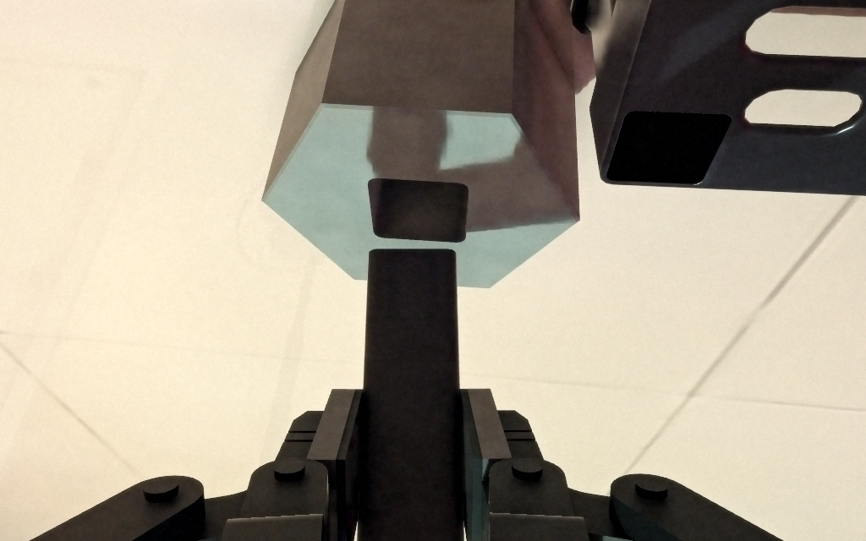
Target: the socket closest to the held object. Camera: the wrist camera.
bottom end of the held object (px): [412, 269]
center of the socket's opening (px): [418, 212]
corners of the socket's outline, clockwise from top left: [366, 177], [469, 183], [465, 243], [374, 237]
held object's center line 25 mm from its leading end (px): [412, 362]
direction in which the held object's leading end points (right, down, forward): [-0.01, -0.88, 0.48]
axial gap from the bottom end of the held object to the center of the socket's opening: 18.3 mm
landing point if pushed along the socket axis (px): [419, 212]
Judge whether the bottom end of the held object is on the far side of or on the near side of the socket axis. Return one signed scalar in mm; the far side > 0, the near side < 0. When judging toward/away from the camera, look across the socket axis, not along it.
0.1
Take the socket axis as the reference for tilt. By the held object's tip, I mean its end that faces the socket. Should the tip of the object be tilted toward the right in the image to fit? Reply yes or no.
yes
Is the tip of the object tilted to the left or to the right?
The tip is tilted to the left.
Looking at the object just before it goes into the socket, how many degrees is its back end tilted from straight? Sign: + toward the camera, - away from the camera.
-4°
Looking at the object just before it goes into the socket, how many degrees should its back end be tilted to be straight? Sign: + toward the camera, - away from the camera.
+4°
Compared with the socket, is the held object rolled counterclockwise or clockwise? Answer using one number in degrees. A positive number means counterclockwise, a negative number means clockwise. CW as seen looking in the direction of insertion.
-1
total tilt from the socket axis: 7°
